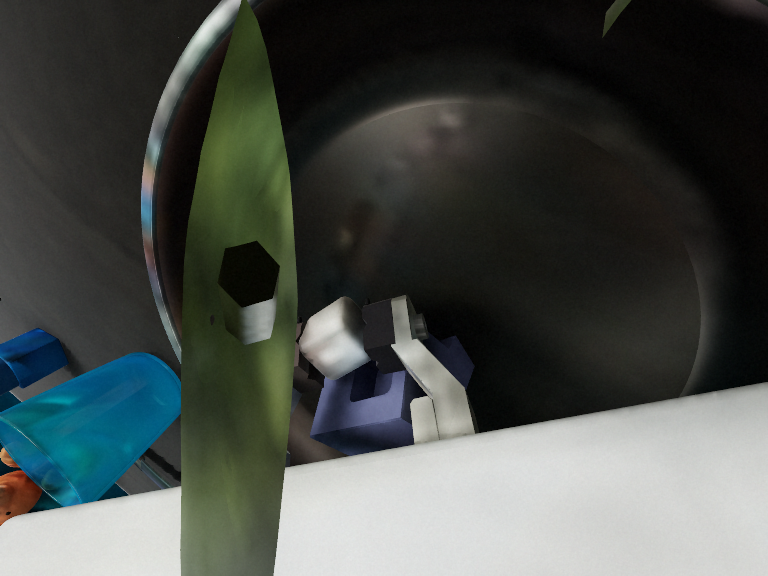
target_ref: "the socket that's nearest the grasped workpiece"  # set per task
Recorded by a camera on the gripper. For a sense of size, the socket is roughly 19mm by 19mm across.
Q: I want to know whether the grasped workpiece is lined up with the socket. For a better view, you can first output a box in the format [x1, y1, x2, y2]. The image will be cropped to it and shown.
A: [270, 280, 410, 420]
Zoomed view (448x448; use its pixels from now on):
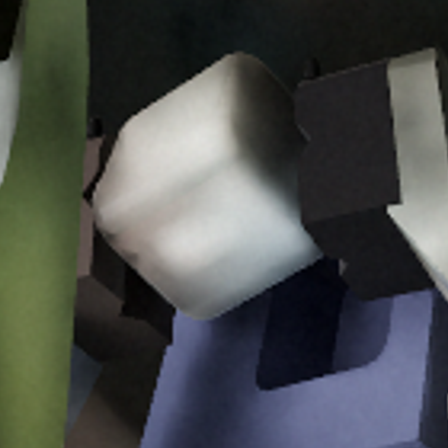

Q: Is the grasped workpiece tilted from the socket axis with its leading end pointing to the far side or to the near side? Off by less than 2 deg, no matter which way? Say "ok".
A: near side

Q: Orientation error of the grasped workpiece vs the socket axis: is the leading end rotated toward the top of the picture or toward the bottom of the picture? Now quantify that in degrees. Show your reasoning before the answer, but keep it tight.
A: Leading end at (278, 243)
10 mm back along its center line: (216, 179)
If it were straight, that would be at (208, 197)
The difference has a component of 19.1 px toward the top of the picture
At about 10.16 px/mm, that's 19.1 / 10.16 = 1.9 mm
Its rear end leans asin(1.9 / 10) = 11° that way, so its leading end points toward the bottom of the picture
Answer: down, 11 deg

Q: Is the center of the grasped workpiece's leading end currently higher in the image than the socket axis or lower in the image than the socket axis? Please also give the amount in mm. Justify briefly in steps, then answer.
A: Leading end at (278, 243), socket at (329, 295)
Gap along the axis ≈ 9.0 mm
Pushed straight in, it lands at (336, 282)
Its miss has a component of 14.8 px toward the top of the picture
Scale that way ≈ 9.49 px/mm
Offset = 14.8 / 9.49 = 1.6 mm
Answer: higher, 1.6 mm

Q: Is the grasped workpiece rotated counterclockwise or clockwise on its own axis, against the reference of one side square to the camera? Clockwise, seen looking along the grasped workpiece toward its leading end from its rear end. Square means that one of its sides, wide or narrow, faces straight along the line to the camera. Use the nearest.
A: clockwise

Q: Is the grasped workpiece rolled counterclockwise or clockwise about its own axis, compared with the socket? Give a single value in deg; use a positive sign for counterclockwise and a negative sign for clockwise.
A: 17

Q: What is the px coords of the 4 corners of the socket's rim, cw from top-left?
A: (283, 240), (407, 196), (385, 361), (251, 395)

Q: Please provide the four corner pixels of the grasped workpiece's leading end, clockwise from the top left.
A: (225, 231), (351, 156), (340, 258), (200, 336)

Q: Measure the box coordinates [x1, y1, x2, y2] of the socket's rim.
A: [251, 196, 407, 395]

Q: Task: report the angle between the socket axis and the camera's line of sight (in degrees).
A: 53 deg

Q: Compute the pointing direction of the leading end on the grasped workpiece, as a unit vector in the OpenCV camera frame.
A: [0.60, 0.71, 0.36]

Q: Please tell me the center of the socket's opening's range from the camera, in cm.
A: 13.1 cm
